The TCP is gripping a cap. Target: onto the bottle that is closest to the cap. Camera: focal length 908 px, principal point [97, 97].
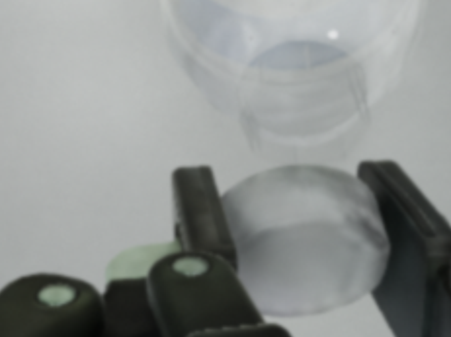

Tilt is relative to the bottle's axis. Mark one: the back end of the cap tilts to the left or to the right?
right
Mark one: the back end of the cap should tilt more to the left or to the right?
left
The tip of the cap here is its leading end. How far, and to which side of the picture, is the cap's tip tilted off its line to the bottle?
6° to the left
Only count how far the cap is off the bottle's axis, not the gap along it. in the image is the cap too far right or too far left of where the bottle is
too far left
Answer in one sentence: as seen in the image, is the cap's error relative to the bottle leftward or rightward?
Its error is leftward.
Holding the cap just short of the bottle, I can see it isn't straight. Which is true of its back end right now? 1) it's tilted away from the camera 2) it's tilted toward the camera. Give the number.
1
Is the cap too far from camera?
Yes
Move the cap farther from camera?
No
